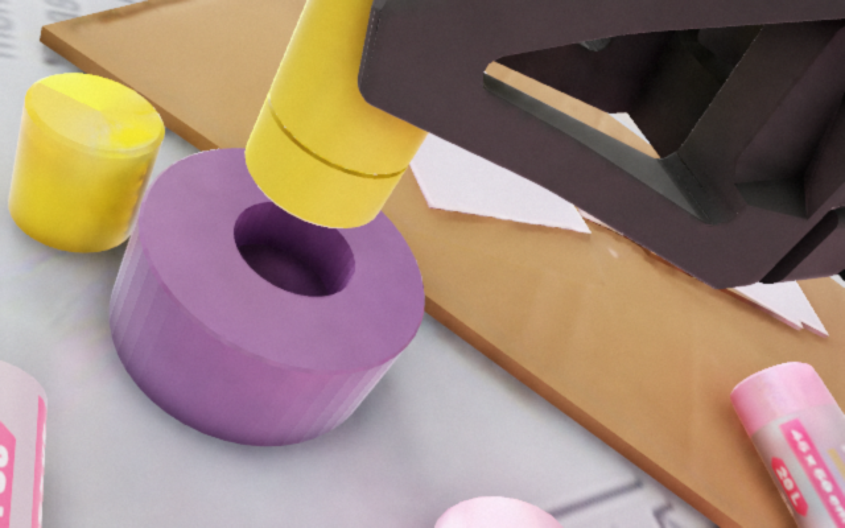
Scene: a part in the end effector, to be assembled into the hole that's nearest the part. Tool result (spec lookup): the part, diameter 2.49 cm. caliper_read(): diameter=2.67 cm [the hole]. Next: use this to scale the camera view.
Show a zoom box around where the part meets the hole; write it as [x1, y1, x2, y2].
[40, 0, 420, 380]
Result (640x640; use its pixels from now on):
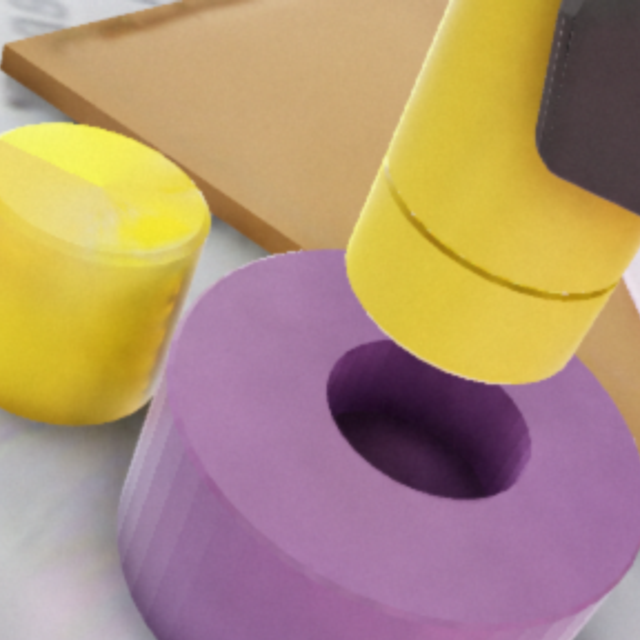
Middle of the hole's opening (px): [433, 415]
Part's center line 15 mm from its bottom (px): [522, 186]
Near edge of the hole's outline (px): [397, 483]
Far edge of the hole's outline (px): [463, 358]
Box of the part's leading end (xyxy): [344, 220, 572, 389]
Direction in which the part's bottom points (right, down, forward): [-0.48, 0.64, 0.60]
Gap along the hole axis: 25 mm
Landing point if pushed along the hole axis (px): [380, 454]
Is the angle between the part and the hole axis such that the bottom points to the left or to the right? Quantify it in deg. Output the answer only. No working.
0 degrees
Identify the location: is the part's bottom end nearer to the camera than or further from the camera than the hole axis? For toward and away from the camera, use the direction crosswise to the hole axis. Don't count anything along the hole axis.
Nearer
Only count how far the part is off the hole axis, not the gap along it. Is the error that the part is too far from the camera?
No
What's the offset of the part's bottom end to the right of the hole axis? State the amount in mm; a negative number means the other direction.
-3
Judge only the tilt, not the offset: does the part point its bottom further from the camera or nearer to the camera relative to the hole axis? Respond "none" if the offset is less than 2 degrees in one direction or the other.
none
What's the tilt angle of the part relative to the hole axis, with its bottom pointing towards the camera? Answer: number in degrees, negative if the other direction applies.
-1
